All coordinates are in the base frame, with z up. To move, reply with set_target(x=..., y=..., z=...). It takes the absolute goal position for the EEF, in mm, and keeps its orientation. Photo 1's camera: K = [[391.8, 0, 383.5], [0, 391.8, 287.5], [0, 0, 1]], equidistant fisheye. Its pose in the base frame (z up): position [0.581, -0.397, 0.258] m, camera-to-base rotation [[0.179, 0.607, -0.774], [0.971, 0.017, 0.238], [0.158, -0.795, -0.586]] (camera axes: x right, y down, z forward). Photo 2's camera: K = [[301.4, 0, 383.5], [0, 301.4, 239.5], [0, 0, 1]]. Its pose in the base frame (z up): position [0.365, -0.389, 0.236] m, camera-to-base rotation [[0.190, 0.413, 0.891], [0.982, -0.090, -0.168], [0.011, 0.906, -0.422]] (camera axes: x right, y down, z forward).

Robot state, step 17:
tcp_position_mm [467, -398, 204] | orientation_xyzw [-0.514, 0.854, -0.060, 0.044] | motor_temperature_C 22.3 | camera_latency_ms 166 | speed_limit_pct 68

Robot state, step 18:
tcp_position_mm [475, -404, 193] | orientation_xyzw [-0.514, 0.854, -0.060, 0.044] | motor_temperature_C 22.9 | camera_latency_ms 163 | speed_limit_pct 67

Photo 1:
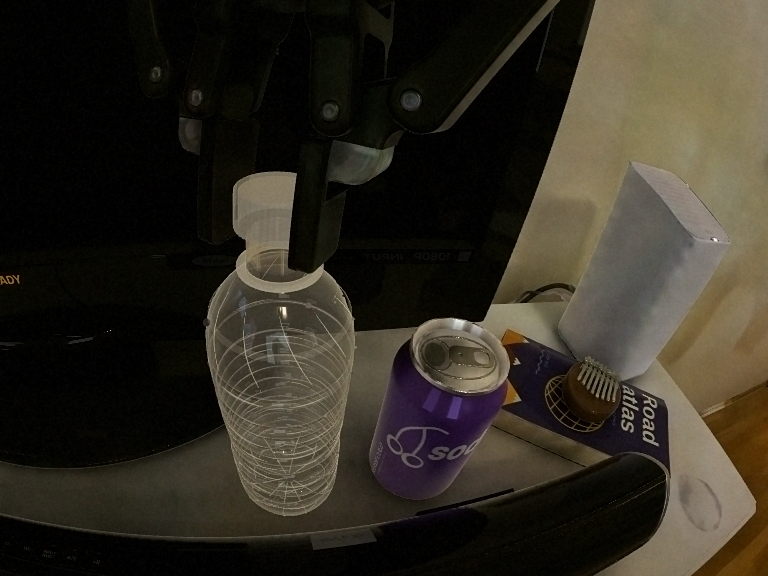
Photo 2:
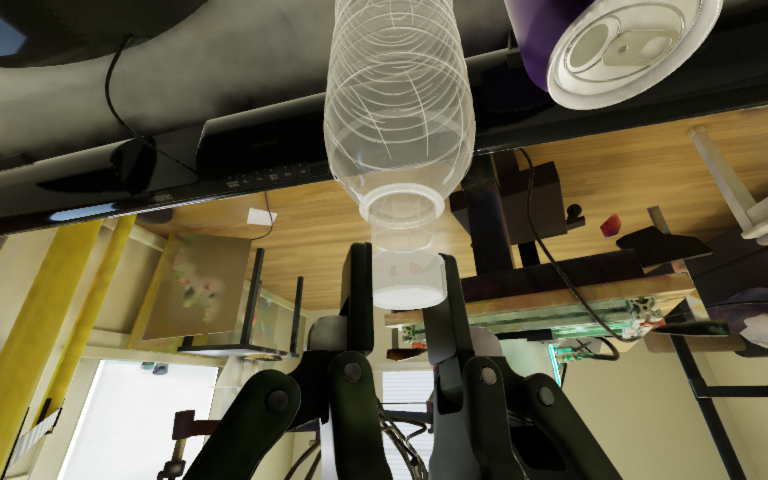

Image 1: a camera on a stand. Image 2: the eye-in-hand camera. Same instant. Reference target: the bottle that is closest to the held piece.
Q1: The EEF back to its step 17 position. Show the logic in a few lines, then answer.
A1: Now at [475, -404, 193]
Move by [-8, 6, 11]
x: 475 - 8 = 467
y: -404 + 6 = -398
z: 193 + 11 = 204
Final answer: set_target(x=467, y=-398, z=204)
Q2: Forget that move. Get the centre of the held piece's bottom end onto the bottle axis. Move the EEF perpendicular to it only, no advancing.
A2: set_target(x=468, y=-404, z=193)
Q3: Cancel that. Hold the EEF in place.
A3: set_target(x=475, y=-404, z=193)
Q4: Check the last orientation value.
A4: [-0.514, 0.854, -0.060, 0.044]
